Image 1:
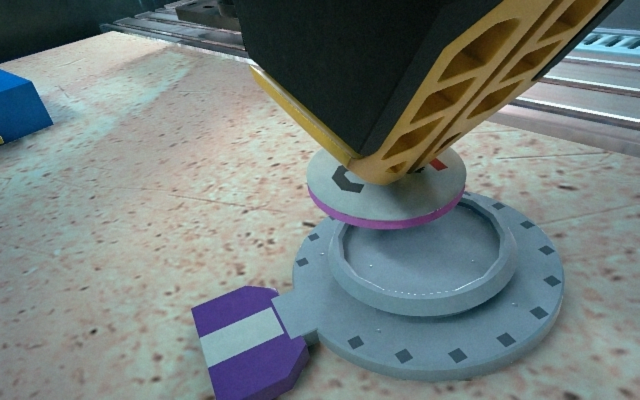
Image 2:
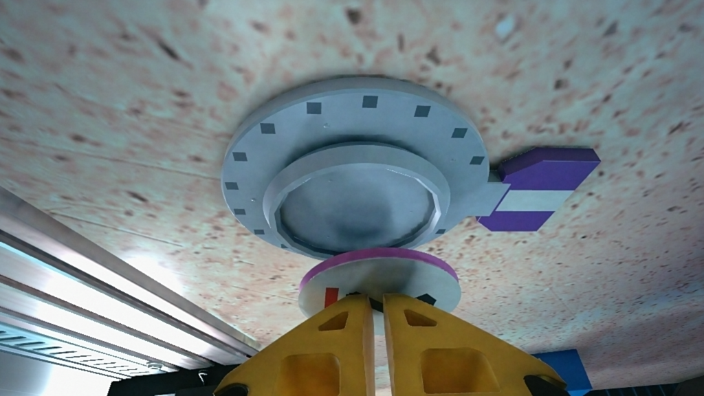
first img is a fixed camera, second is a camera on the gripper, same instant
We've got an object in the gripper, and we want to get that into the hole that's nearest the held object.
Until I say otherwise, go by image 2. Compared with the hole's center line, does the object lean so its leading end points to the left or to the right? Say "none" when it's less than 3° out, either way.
none
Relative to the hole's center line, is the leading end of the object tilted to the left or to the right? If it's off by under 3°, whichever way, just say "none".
none
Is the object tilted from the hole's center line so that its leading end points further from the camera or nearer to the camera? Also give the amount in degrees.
Further, 6°
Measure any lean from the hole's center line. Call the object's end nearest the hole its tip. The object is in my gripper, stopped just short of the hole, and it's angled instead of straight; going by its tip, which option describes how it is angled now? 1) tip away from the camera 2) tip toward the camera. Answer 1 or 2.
1
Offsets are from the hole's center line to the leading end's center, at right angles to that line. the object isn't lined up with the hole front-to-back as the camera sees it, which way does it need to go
forward, toward the camera
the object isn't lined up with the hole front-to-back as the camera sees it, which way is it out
back, away from the camera
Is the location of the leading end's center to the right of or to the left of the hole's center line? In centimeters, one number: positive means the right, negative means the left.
+0.4
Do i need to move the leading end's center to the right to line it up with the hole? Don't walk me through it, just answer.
No
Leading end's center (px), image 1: (384, 178)
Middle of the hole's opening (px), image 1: (418, 235)
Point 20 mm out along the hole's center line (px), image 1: (415, 171)
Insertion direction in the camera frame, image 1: [0.15, 0.82, 0.55]
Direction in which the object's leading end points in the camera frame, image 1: [0.08, 0.79, 0.61]
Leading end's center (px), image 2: (378, 291)
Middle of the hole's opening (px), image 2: (357, 222)
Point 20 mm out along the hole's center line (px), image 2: (363, 295)
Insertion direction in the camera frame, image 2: [-0.05, -0.79, 0.61]
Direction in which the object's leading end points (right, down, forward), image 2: [-0.02, -0.73, 0.68]
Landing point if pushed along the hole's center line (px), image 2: (372, 236)
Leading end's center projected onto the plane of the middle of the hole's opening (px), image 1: (389, 228)
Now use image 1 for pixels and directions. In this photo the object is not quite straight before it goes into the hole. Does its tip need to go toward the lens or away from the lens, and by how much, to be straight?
Toward the lens, 4°
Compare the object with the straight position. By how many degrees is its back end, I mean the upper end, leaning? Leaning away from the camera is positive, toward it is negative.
-4°
